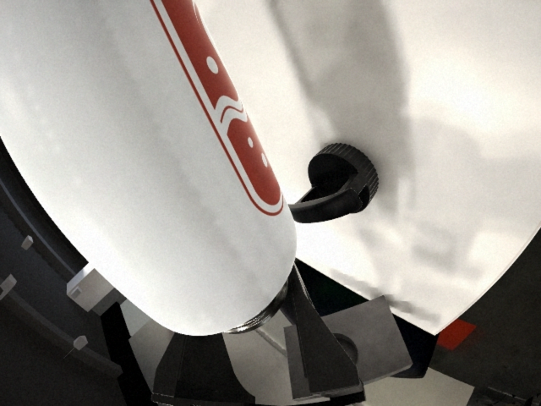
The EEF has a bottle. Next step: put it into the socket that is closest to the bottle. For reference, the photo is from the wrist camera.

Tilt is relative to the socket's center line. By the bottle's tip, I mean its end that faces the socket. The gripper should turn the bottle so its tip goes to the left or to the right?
So the tip goes to the left.
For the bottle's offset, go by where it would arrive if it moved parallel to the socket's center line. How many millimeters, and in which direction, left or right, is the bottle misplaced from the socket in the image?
21.7 mm, left
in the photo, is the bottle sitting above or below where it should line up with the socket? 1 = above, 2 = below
2
